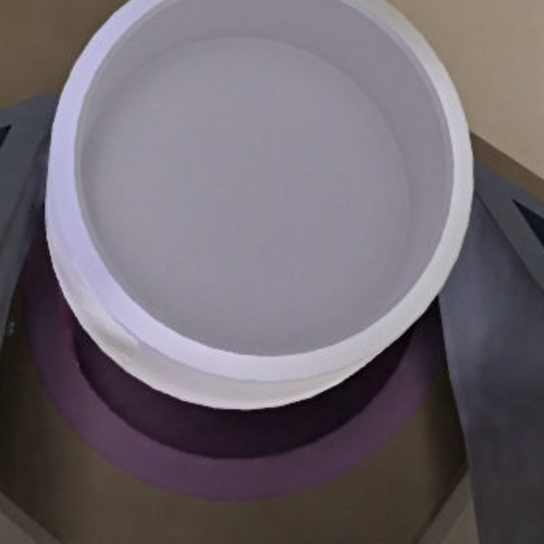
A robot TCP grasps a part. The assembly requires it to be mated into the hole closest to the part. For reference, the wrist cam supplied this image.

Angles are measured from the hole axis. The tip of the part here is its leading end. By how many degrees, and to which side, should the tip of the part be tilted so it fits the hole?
9° to the right
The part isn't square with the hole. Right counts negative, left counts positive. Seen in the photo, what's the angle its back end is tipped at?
-9°
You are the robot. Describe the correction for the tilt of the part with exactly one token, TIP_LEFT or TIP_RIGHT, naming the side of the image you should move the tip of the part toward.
TIP_RIGHT
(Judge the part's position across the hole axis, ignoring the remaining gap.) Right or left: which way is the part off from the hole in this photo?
It's off to the right.
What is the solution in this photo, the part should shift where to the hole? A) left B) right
A
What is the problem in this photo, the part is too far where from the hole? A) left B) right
B
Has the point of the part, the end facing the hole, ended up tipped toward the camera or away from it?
Away from it
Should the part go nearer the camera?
No
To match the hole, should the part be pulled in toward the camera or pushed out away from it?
Pushed out
